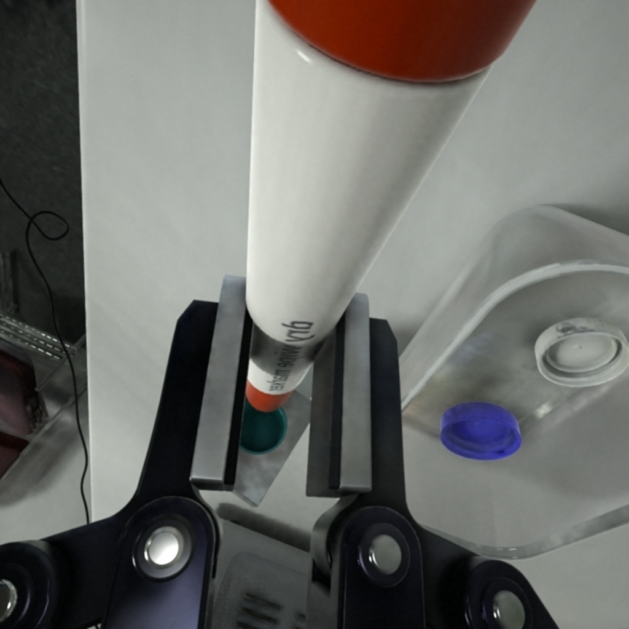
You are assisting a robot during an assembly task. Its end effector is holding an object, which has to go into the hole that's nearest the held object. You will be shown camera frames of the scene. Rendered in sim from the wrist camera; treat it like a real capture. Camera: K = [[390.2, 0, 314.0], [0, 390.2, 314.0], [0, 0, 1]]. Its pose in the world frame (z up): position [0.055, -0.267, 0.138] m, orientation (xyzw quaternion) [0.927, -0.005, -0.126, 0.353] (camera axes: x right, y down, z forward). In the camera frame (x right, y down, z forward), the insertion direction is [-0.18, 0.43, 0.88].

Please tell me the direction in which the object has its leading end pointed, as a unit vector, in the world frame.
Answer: [-0.35, -0.87, -0.35]
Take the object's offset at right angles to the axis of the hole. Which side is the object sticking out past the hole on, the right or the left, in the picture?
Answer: right
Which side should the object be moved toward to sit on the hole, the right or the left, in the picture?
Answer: left
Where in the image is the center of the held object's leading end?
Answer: (267, 390)
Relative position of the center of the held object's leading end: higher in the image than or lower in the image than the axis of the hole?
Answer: Higher
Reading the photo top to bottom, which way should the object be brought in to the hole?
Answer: Toward the bottom
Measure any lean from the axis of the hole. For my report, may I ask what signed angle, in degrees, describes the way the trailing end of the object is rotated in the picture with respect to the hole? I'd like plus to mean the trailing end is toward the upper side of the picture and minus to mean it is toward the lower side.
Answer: -3°
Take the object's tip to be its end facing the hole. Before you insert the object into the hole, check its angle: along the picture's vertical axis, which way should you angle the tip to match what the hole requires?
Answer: Down
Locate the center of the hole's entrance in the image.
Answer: (258, 424)
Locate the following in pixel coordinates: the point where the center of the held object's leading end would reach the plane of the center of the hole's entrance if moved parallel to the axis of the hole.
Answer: (266, 392)
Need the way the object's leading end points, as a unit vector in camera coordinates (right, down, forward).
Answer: [-0.17, 0.39, 0.90]
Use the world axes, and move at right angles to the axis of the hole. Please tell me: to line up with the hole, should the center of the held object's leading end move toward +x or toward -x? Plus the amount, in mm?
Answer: 0 mm
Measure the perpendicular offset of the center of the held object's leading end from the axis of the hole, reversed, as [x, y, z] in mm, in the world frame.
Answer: [0.1, -3.9, 11.1]
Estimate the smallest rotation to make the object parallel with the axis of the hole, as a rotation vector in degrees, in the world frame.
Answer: [-3, 1, 0]
